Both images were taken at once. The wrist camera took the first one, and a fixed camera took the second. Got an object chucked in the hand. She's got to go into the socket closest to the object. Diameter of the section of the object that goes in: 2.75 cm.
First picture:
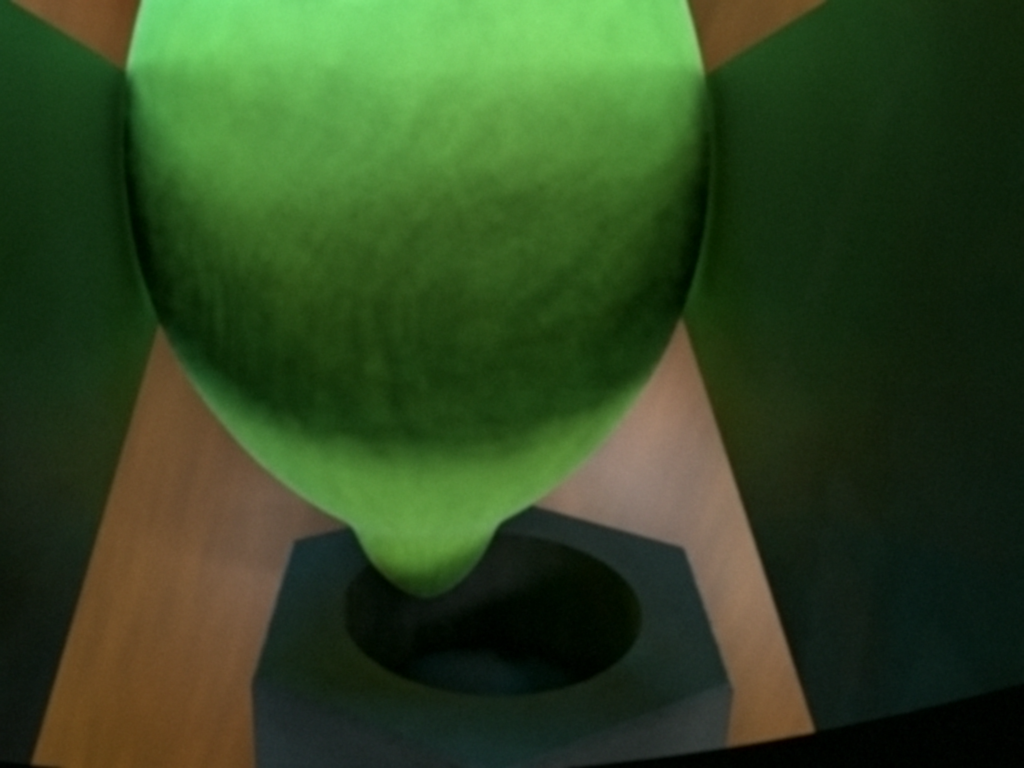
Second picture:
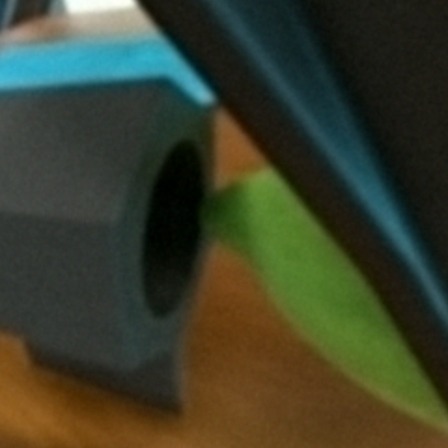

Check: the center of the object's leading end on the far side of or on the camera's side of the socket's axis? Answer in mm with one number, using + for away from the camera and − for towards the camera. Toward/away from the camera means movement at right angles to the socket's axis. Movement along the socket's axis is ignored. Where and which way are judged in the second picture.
5.2
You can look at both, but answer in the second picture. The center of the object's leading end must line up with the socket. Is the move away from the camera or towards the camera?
Towards
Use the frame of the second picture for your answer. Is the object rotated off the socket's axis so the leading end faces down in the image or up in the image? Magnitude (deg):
Up, 2°
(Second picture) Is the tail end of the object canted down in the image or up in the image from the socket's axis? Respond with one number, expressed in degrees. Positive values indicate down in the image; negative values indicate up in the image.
2
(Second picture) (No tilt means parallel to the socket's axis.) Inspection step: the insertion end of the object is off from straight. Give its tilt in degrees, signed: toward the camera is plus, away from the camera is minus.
3°
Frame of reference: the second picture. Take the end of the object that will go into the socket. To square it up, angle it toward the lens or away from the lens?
Away from the lens
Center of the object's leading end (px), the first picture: x=426, y=593
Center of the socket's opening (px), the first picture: x=492, y=604
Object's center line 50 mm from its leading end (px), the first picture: x=418, y=36
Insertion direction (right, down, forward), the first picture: [-0.04, 0.93, 0.36]
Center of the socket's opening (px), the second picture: x=176, y=230
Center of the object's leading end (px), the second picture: x=199, y=210
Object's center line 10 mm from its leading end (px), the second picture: x=270, y=218
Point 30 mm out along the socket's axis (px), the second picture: x=438, y=261
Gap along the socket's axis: 1.5 mm
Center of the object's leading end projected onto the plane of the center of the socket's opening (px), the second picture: x=190, y=209
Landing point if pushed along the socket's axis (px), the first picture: x=426, y=606
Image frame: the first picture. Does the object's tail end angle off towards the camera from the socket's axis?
No
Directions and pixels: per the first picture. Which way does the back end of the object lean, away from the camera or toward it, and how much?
Away from the camera, 3 degrees.
